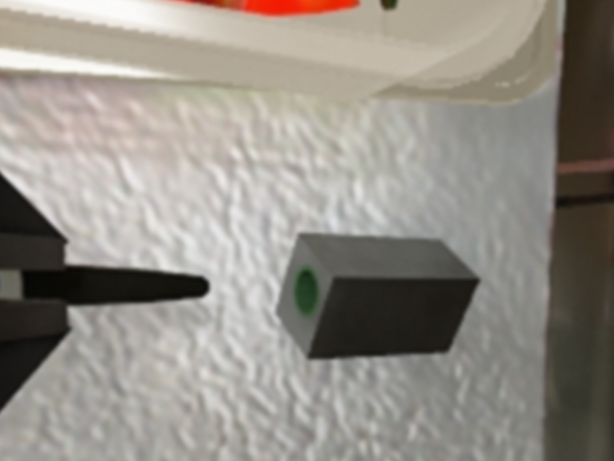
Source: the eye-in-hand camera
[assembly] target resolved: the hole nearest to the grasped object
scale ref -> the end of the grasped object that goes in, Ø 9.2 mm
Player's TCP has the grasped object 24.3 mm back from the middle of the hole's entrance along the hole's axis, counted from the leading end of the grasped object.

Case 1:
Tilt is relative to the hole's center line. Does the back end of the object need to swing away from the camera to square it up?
Yes
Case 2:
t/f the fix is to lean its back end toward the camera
false
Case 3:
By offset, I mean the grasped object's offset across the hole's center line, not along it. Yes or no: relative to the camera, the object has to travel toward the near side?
Yes
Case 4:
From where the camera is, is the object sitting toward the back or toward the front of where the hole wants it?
back
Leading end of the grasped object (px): (206, 286)
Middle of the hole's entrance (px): (306, 291)
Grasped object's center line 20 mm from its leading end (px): (123, 286)
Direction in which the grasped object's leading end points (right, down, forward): [0.76, -0.06, 0.64]
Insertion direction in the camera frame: [0.81, -0.05, 0.58]
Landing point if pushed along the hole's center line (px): (298, 287)
